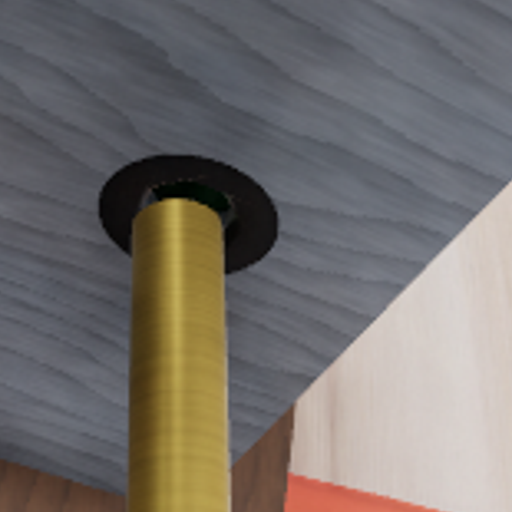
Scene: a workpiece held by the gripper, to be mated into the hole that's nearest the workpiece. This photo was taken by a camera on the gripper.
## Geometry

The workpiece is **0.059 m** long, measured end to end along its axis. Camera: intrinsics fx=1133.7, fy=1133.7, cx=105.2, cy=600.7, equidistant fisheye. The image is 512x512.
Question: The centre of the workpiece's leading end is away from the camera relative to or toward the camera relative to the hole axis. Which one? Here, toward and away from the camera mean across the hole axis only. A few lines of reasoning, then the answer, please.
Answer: Leading end at x=177, y=223, hole at x=188, y=217
Gap along the axis ≈ 8.4 mm
Pushed straight in, it lands at x=190, y=158
Its miss has a component of 58.4 px toward the camera
Scale that way ≈ 7.05 px/mm
Offset = 58.4 / 7.05 = 8.3 mm
So: toward
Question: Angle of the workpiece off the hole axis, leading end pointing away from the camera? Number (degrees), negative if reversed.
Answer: -2
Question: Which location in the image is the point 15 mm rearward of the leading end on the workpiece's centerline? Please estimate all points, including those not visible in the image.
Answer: x=178, y=365
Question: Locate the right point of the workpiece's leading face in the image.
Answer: x=221, y=226
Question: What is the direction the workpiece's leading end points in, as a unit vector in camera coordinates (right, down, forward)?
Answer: [0.03, -0.94, 0.34]
